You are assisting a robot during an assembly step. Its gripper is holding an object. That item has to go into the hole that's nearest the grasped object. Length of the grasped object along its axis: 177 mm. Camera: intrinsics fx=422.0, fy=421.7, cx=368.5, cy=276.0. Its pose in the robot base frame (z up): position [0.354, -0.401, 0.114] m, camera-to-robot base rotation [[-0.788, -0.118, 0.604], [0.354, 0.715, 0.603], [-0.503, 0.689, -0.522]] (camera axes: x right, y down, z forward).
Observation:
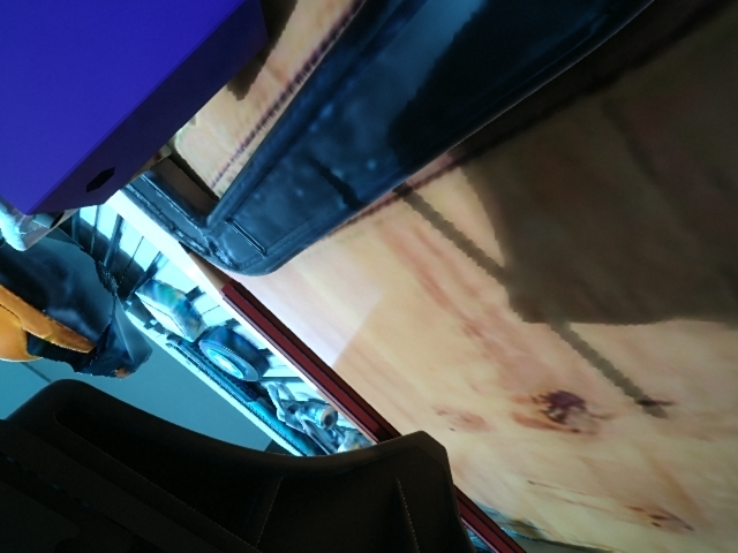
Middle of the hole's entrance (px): (100, 179)
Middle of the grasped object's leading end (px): (178, 241)
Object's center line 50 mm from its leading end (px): (295, 350)
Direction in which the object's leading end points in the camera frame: [-0.71, -0.70, -0.08]
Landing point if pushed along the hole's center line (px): (103, 173)

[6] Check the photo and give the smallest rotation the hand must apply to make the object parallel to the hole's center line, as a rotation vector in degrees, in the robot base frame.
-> [-4, -2, -11]

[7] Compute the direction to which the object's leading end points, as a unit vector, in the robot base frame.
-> [0.60, -0.80, -0.08]

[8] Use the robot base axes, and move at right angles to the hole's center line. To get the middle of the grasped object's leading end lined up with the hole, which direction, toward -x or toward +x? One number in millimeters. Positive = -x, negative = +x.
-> -3.3

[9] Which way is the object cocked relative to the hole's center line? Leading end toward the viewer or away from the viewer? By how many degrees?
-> Away, 11.6°

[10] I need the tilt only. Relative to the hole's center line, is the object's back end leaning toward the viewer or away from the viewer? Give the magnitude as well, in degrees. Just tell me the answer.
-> Toward, 11.6°

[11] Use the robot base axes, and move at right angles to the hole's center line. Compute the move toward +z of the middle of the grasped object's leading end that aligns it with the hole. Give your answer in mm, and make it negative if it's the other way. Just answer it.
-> +0.9

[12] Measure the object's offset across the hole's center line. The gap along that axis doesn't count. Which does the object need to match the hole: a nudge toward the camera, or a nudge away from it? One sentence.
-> It needs a nudge away from the camera.
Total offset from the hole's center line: 3.8 mm
